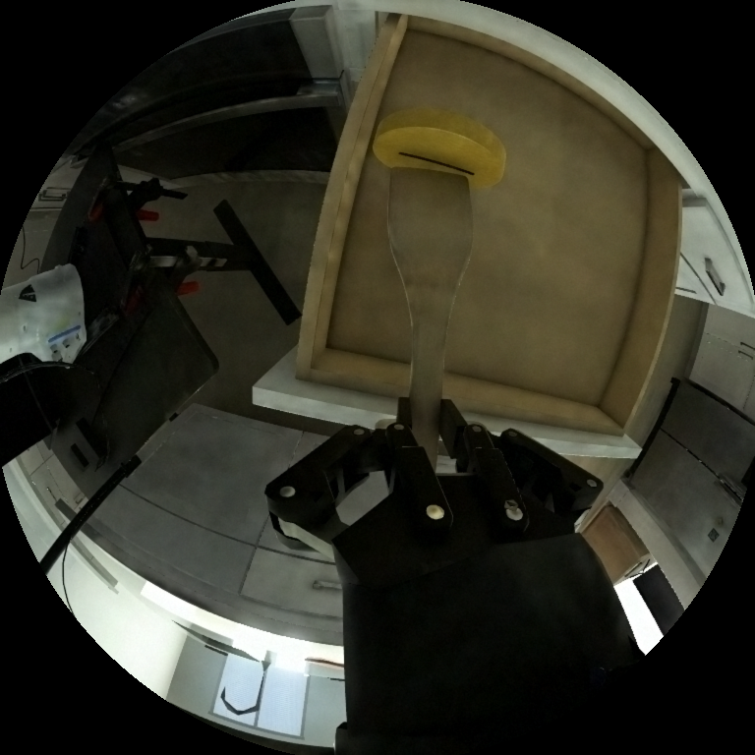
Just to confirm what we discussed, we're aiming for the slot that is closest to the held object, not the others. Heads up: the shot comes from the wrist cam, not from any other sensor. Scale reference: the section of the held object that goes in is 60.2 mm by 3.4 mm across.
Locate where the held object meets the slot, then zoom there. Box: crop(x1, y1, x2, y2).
crop(100, 20, 550, 470)
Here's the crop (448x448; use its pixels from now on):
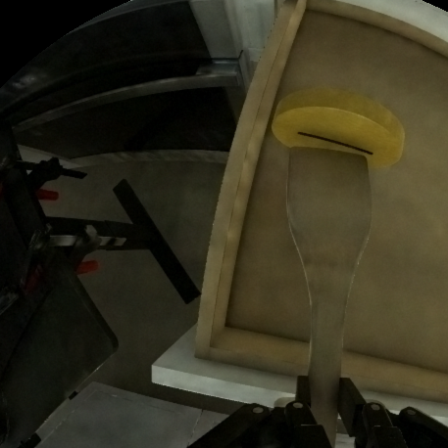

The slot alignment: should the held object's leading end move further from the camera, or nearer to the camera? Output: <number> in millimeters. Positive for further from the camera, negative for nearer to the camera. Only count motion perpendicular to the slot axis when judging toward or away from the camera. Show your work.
Leading end at [329, 149], slot at [336, 142]
Gap along the axis ≈ 9.8 mm
Pushed straight in, it lands at [331, 139]
Its miss has a component of 1.4 px nearer to the camera
Scale that way ≈ 0.51 px/mm
Offset = 1.4 / 0.51 = 2.7 mm
Answer: 2.7

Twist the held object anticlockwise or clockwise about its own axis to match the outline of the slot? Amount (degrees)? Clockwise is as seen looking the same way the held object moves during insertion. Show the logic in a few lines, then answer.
Across its leading end, its midline runs from [293, 146] to [363, 155]
Matched to the slot, that would run from [293, 145] to [362, 155]
So it's rolled about 2° anticlockwise
Answer: 2 degrees clockwise

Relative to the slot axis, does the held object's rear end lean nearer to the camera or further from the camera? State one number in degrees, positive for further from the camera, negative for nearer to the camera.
-17
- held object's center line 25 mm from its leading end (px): [329, 173]
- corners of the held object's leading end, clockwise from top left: [293, 144], [363, 154], [362, 156], [293, 147]
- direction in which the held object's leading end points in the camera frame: [0.05, -1.00, -0.08]
